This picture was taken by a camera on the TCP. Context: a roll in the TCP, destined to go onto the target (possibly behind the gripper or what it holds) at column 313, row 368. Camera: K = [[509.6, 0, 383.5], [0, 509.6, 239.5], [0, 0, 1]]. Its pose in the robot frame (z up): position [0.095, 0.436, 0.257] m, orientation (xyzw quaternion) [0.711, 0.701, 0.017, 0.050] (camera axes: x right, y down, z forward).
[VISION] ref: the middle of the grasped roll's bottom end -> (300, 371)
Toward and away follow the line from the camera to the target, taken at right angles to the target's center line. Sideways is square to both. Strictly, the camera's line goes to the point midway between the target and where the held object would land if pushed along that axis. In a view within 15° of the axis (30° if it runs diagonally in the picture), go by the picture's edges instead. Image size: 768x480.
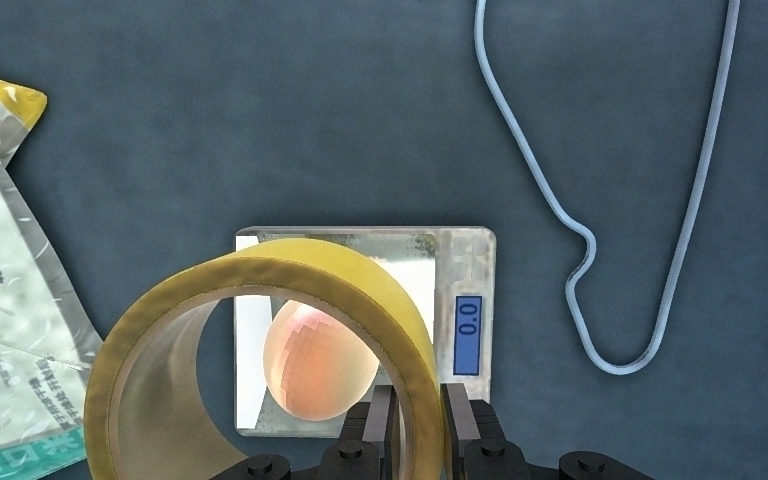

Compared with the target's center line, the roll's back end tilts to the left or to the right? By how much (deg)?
0°

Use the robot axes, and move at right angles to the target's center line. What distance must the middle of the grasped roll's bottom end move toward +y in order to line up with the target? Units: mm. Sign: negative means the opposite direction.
+4.1

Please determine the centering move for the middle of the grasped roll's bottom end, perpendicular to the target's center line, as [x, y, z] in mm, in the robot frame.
[0.1, 4.1, 0.0]

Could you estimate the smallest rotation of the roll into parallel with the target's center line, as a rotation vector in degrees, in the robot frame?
[-1, 0, 0]

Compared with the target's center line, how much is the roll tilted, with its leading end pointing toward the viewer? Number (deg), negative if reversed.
+1
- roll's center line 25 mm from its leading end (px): (283, 398)
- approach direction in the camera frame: [0.05, -0.09, 0.99]
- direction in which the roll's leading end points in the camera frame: [0.06, -0.10, 0.99]
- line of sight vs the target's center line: 22°
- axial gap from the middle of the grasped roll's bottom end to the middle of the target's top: 3.7 mm
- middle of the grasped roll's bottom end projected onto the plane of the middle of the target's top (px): (302, 368)
